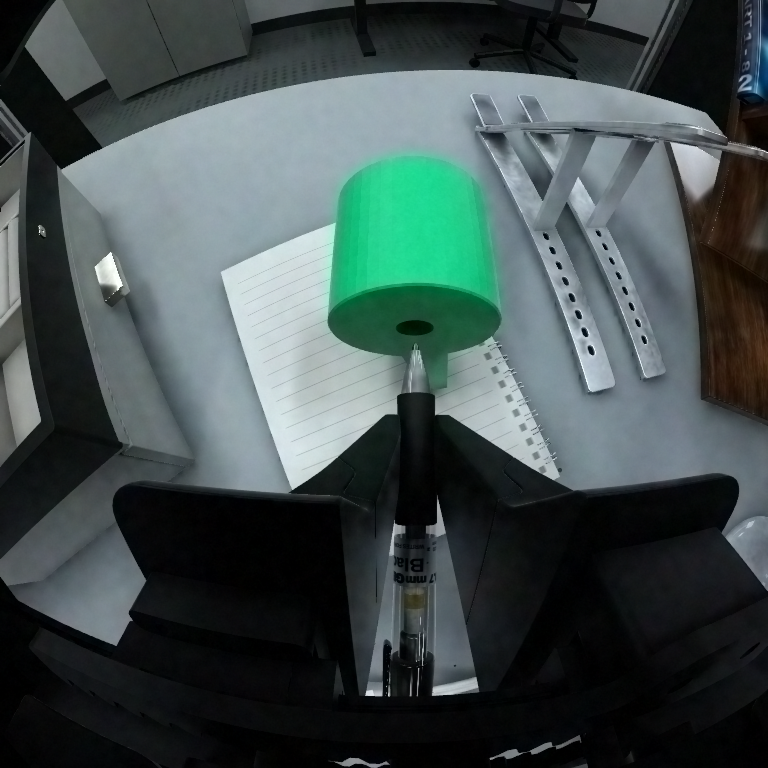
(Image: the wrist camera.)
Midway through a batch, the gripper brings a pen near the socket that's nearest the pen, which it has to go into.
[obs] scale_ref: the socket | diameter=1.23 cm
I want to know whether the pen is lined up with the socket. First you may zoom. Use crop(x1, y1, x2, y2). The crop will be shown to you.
crop(320, 260, 530, 470)
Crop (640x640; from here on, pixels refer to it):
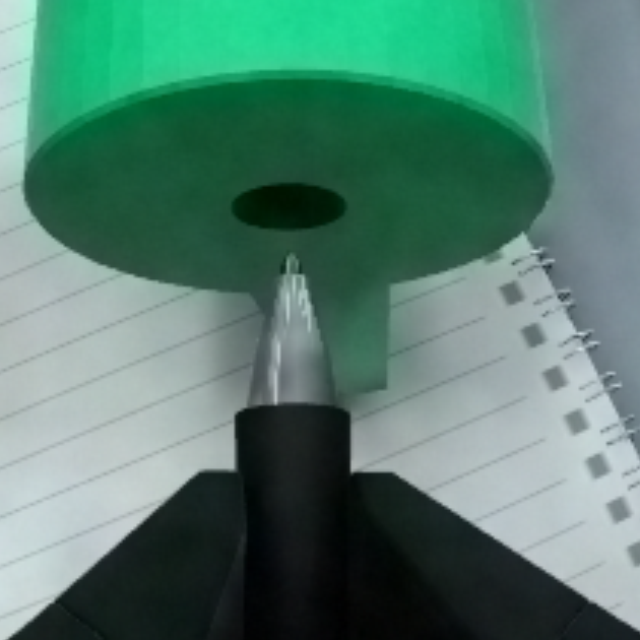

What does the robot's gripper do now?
Move the pen 5 mm away from the camera. Then guide it straight in.

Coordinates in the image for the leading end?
(291, 251)

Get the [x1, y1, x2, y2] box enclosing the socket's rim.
[230, 183, 346, 230]

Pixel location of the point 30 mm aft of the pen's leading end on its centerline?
(293, 554)

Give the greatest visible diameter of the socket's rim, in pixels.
116 px

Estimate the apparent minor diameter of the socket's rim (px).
46 px

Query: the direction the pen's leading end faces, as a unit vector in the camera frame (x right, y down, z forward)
[0.01, -0.97, 0.25]

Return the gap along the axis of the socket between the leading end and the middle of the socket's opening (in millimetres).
7 mm

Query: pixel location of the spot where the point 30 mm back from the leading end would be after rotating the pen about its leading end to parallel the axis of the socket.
(294, 553)

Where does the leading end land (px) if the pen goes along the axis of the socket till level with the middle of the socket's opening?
(289, 190)

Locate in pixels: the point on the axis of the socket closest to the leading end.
(289, 267)

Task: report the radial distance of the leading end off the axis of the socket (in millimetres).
5 mm
